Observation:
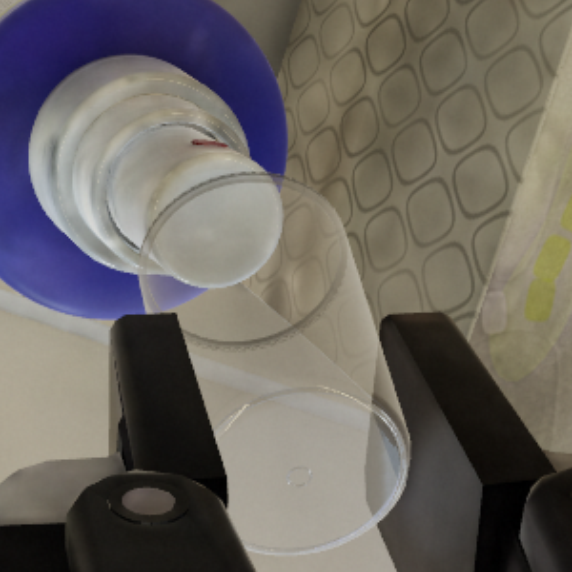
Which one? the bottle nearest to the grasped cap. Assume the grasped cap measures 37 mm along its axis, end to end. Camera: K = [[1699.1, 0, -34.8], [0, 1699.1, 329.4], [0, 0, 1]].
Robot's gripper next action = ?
Swing the grasped cap's rear end 6 degrees to the right and 20 degrees toward the top of the picture, pivoting on its leading end. Move the grasped cap 3 mm toward the top of the picture. Then push it straight on.
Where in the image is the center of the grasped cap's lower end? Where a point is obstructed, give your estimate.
(242,262)
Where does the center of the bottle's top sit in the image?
(217,222)
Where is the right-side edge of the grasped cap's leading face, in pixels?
(346,265)
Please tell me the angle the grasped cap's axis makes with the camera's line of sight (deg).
34 degrees
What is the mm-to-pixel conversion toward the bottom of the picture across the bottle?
8.6
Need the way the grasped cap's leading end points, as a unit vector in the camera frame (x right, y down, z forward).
[-0.01, -0.57, 0.82]
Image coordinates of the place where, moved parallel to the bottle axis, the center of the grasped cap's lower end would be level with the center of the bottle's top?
(222,247)
